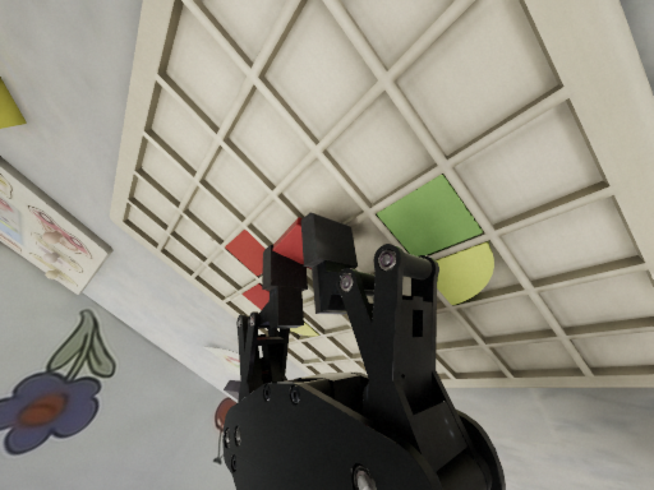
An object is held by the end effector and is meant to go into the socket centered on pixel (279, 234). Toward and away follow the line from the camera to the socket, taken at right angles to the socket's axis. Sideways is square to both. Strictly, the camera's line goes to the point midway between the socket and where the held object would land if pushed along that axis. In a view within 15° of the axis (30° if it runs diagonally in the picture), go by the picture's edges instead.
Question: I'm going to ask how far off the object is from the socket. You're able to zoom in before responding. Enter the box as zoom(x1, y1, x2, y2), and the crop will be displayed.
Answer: zoom(180, 80, 460, 360)
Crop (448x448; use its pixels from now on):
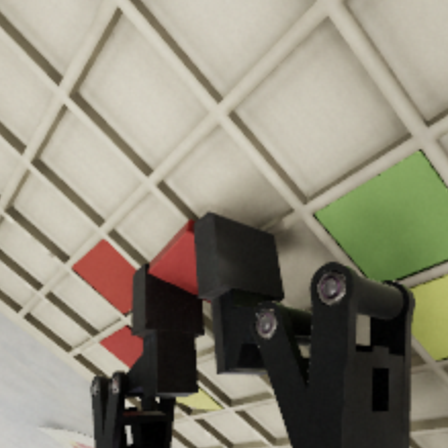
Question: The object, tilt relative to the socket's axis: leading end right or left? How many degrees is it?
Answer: 20 deg left
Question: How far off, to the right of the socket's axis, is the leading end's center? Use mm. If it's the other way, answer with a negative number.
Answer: 14.1
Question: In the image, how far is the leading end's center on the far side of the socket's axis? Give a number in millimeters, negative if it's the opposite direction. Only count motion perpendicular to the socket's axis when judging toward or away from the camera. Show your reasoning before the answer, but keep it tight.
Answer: Leading end at (209, 263), socket at (159, 246)
Gap along the axis ≈ 7.0 mm
Pushed straight in, it lands at (219, 248)
Its miss has a component of 33.3 px to the near side
Scale that way ≈ 2.4 px/mm
Offset = 33.3 / 2.4 = 13.9 mm
Final answer: -13.9
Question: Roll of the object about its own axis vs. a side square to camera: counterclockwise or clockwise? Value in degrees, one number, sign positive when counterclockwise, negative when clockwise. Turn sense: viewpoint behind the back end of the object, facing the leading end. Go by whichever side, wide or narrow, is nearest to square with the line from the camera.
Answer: -26
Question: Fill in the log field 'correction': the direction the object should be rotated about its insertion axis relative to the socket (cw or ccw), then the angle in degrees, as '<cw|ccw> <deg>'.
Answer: cw 7
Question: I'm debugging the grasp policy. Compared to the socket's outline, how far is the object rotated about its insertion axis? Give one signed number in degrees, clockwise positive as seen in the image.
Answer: -7°
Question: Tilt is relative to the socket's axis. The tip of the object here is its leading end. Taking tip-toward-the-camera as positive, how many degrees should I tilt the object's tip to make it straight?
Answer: -6 degrees
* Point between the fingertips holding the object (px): (197, 260)
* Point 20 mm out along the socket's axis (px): (123, 290)
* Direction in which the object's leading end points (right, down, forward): [0.09, -0.82, 0.56]
